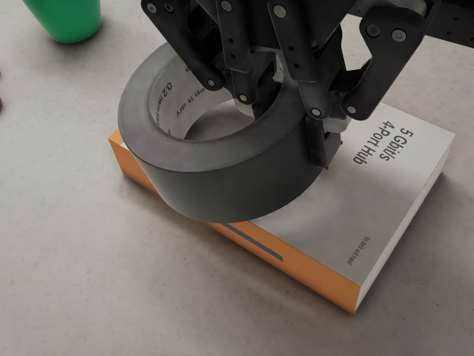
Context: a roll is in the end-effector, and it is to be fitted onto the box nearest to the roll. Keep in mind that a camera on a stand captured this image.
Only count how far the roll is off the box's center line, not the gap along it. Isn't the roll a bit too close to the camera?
Yes

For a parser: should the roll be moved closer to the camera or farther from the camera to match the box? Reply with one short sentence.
It should be moved farther from the camera.

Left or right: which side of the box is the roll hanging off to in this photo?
left

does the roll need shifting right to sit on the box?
yes

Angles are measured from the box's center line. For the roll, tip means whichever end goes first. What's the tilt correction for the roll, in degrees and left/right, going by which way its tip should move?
11° left

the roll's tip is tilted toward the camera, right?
yes

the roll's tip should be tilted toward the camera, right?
no

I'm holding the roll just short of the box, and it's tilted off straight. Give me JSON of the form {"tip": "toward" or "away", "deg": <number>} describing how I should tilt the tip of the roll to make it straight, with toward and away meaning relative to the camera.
{"tip": "away", "deg": 2}
